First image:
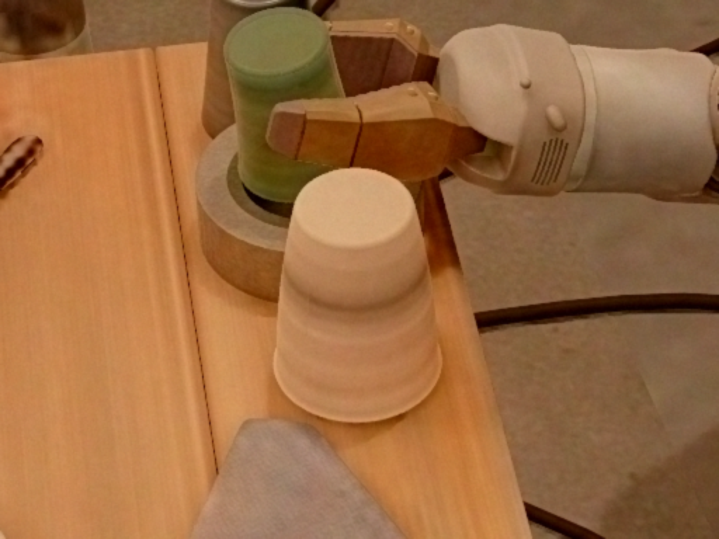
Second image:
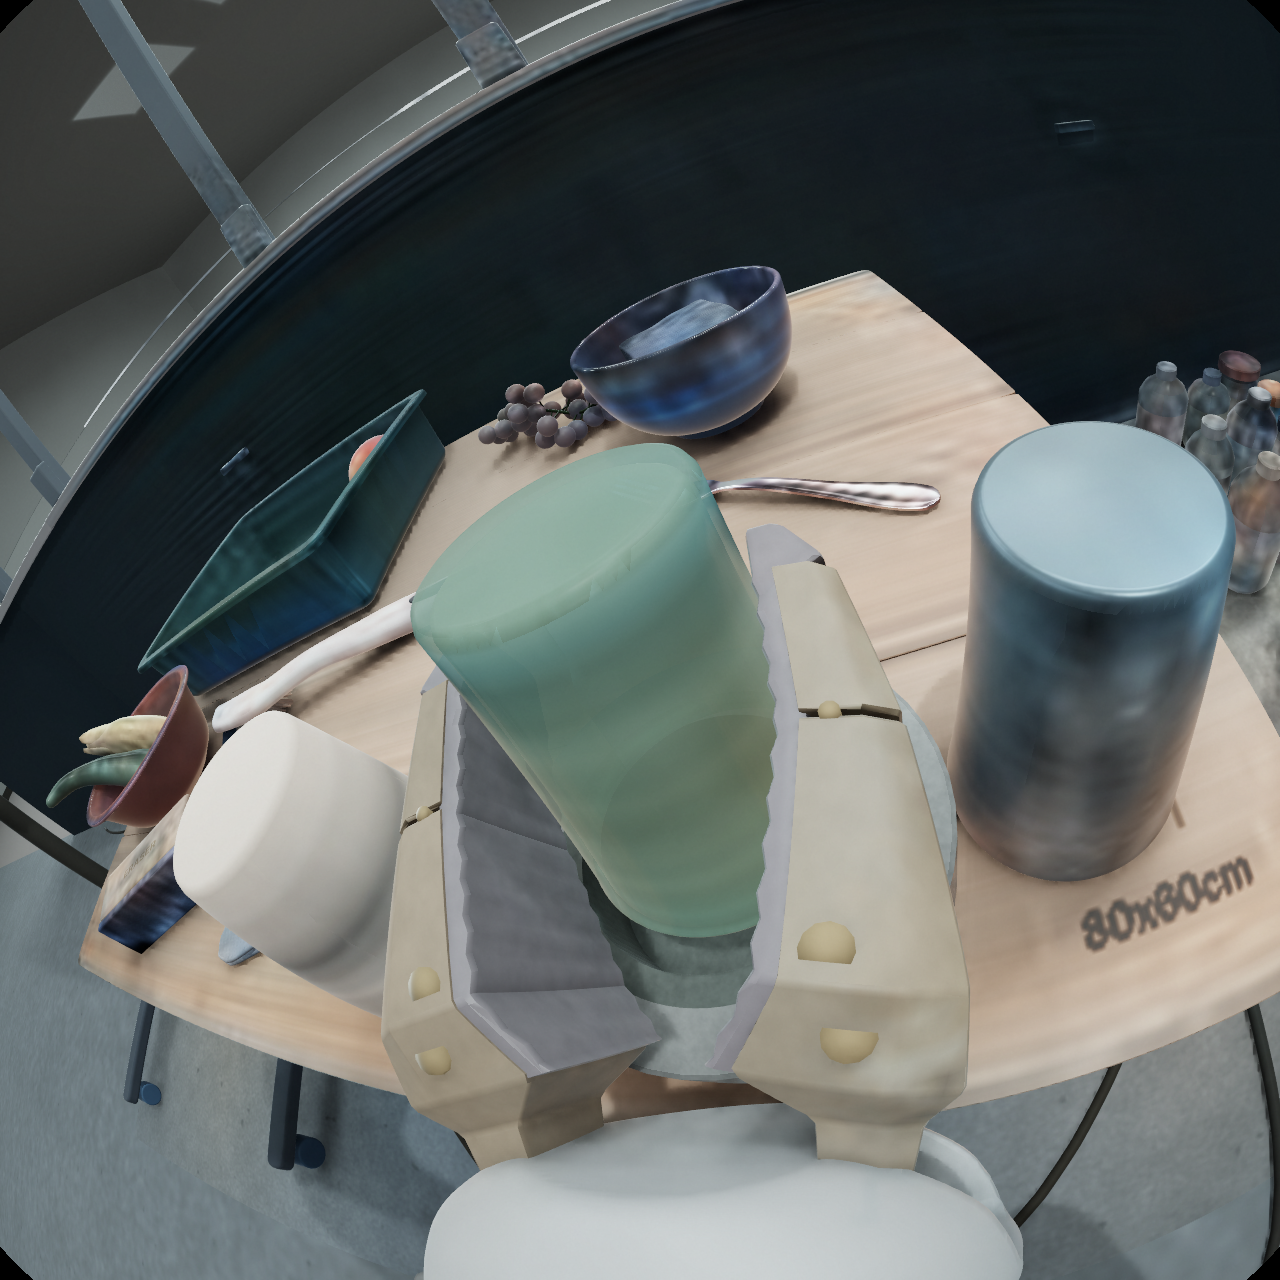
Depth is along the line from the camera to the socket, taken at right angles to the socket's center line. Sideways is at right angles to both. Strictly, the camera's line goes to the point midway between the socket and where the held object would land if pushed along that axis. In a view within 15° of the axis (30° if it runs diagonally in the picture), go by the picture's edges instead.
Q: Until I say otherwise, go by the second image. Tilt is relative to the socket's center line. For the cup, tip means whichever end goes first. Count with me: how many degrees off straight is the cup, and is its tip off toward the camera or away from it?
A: 6 degrees, toward the camera.
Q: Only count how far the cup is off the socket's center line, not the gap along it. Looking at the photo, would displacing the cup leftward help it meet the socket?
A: Yes
